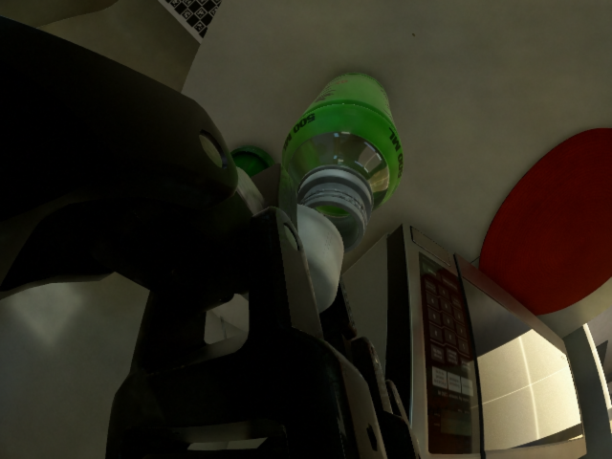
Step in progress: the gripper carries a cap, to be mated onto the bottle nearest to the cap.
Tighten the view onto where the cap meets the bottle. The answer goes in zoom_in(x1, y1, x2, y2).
zoom_in(200, 110, 390, 300)
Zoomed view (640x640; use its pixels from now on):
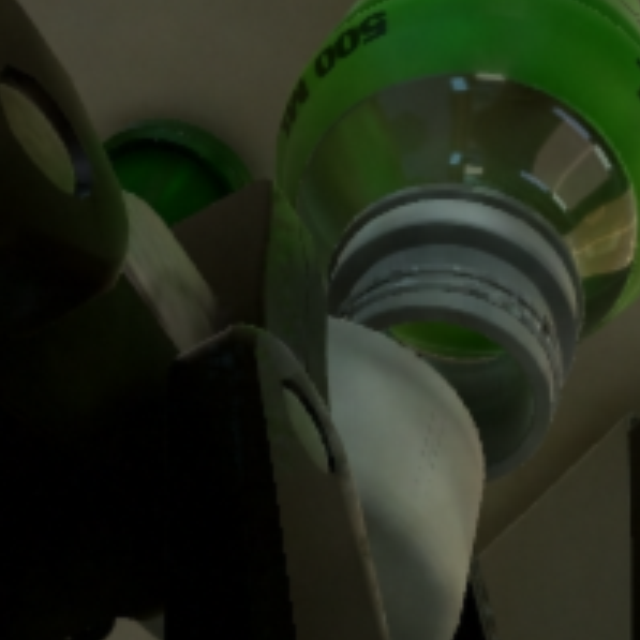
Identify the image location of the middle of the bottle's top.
(435, 404)
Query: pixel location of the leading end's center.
(317, 446)
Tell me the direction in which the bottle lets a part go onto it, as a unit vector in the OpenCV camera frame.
[0.20, -0.62, 0.76]
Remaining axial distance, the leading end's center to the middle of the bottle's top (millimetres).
17.8 mm
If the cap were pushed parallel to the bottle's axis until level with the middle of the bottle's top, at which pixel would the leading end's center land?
(357, 332)
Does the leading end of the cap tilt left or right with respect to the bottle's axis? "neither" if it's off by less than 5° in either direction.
neither
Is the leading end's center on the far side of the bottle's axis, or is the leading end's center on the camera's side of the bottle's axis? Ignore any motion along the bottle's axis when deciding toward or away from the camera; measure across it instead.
Camera's side
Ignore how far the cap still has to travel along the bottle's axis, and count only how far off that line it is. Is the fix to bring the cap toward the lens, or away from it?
Away from the lens, 6.4 mm.
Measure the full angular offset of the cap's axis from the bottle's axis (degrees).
0.6
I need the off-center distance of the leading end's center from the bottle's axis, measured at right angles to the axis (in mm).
11.8
